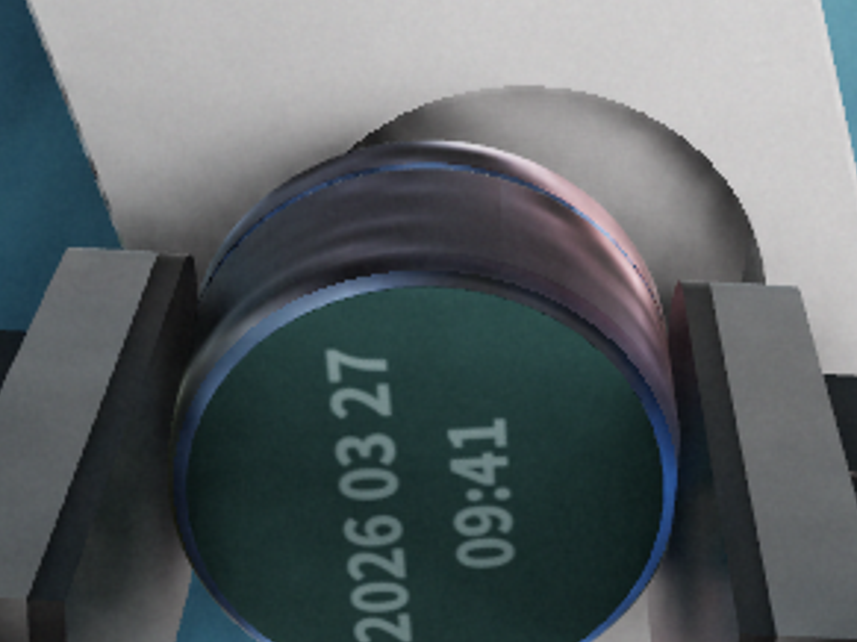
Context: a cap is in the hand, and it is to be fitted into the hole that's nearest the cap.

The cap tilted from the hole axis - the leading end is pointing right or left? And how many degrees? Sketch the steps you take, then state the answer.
Leading end at (429, 355)
10 mm back along its center line: (427, 443)
If it were straight, that would be at (429, 442)
The difference has a component of 2.0 px left
At about 17.8 px/mm, that's 2.0 / 17.8 = 0.1 mm
Its tail end leans asin(0.1 / 10) = 1° that way, so its leading end points right
Answer: Right, 1°

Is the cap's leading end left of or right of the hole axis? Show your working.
Leading end at (429, 355), hole at (521, 315)
Gap along the axis ≈ 2.1 mm
Pushed straight in, it lands at (429, 339)
Its miss has a component of 92.8 px left
Scale that way ≈ 16.43 px/mm
Offset = 92.8 / 16.43 = 5.6 mm
Answer: Left

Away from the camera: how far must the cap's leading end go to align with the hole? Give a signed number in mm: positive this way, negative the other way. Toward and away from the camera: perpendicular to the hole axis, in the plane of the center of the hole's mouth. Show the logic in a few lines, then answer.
Leading end at (429, 355), hole at (521, 315)
Gap along the axis ≈ 2.1 mm
Pushed straight in, it lands at (429, 339)
Its miss has a component of 20.2 px away from the camera
Scale that way ≈ 14.47 px/mm
Offset = 20.2 / 14.47 = 1.4 mm
Answer: -1.4

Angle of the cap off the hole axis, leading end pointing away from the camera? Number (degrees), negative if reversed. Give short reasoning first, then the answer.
Leading end at (429, 355)
10 mm back along its center line: (427, 443)
If it were straight, that would be at (429, 442)
The difference has a component of 1.3 px away from the camera
At about 15.25 px/mm, that's 1.3 / 15.25 = 0.1 mm
Its tail end leans asin(0.1 / 10) = 1° that way, so its leading end points toward the camera
Answer: -1

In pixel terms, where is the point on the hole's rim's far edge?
(526, 522)

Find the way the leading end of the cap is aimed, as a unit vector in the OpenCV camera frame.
[-0.03, -0.47, 0.88]

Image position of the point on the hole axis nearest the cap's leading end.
(522, 331)
